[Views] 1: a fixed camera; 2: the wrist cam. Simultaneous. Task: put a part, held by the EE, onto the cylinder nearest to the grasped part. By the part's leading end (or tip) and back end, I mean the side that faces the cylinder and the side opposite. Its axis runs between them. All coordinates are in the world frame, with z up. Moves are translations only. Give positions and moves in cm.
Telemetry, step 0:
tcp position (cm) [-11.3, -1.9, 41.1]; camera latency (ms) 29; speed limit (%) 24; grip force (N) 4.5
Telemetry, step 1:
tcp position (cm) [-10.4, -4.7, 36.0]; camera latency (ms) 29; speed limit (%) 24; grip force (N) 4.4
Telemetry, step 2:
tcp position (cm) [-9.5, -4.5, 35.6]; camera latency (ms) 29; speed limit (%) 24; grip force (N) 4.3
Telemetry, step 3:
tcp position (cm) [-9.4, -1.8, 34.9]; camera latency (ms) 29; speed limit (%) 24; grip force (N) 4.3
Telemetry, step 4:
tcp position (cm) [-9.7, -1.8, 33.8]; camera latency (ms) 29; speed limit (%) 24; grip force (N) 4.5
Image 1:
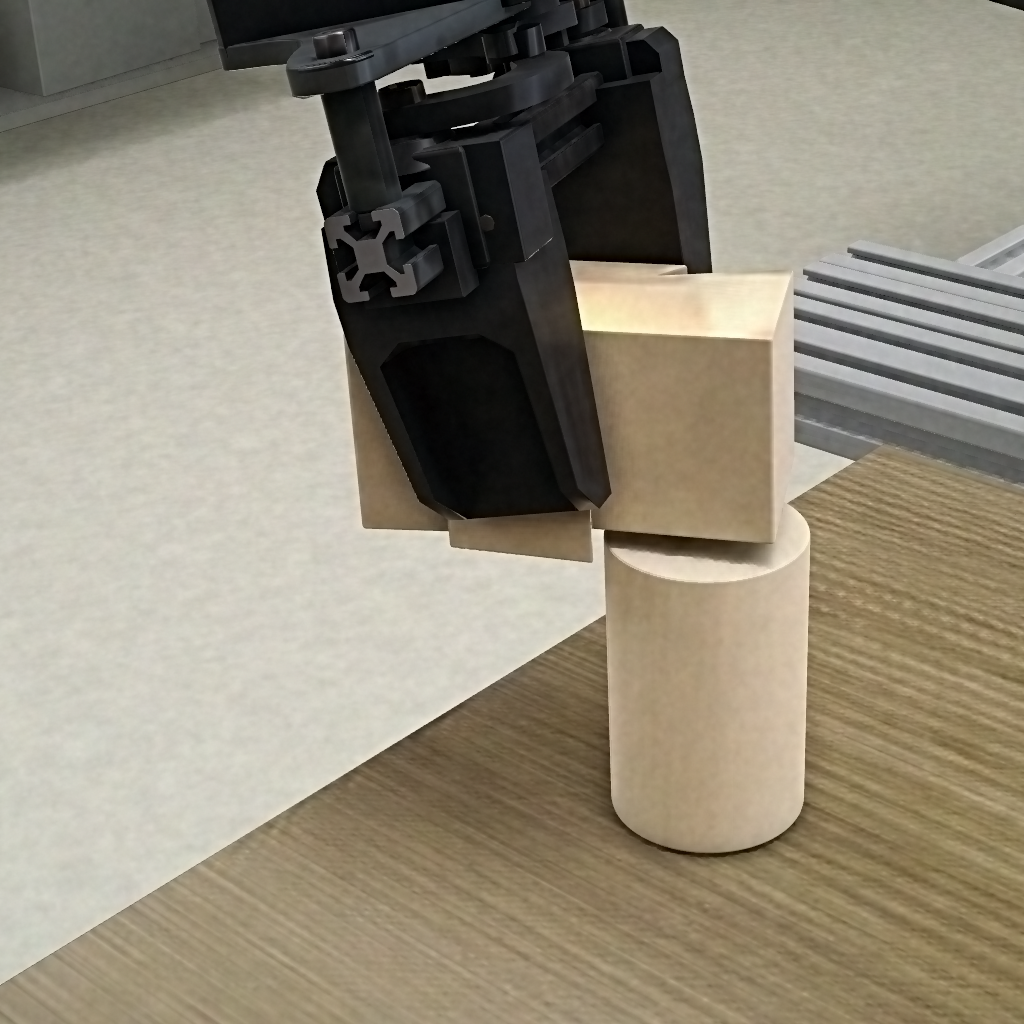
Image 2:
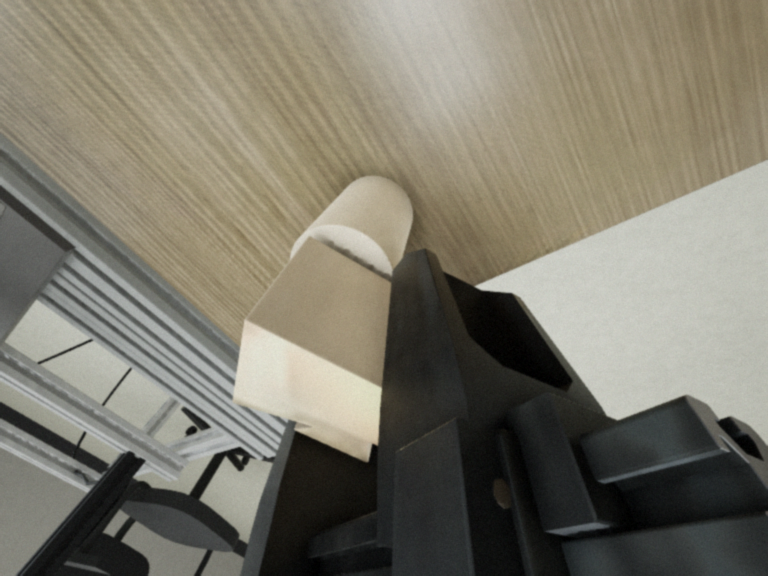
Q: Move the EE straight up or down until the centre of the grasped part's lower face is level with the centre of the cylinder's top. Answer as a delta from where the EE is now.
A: [0.0, 0.0, -0.2]
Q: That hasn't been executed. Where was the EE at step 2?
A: [-9.5, -4.5, 35.6]
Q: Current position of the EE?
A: [-9.7, -1.8, 33.8]
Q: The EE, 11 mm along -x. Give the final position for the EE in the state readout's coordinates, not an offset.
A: [-10.8, -1.8, 33.8]
